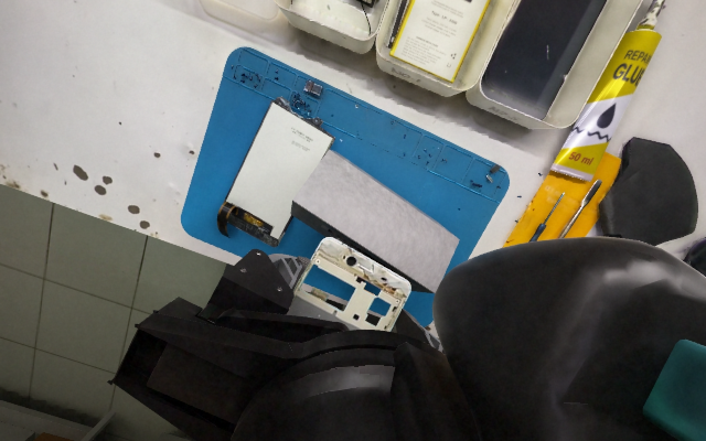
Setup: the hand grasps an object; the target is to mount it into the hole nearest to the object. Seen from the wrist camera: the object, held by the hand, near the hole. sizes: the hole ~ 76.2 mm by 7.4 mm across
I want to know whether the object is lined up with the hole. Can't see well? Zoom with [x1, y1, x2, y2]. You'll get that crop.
[290, 190, 460, 360]
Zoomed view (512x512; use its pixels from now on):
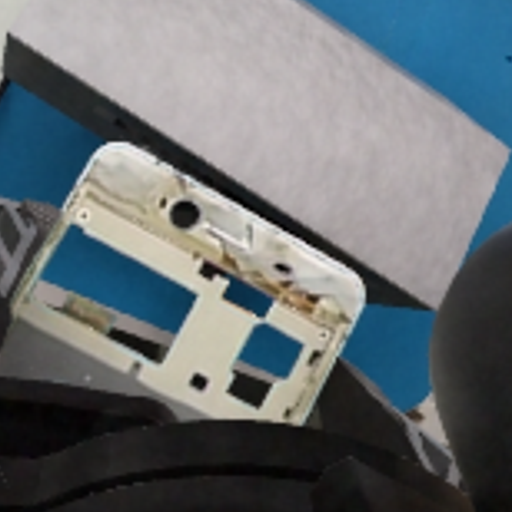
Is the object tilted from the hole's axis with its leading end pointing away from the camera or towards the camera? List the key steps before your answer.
If it were straight, the object would be seen about 77° from end-on
It's seen about 86° from end-on
Its tail end leans 86 - 77 = 9° away from the camera, so its leading end points towards the camera
=> Towards
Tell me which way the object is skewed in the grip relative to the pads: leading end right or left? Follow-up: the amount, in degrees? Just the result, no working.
0°
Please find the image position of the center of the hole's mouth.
(238, 199)
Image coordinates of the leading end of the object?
(242, 207)
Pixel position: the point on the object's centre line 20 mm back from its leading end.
(202, 282)
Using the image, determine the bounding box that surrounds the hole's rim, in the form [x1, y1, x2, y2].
[112, 117, 362, 276]
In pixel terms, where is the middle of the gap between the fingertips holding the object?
(183, 313)
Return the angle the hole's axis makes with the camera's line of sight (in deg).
77
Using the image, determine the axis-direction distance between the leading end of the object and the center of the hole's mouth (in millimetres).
4.8
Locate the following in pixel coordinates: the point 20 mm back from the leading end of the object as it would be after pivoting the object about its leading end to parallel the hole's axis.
(201, 281)
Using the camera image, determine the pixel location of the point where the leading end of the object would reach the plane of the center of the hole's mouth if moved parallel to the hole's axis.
(251, 191)
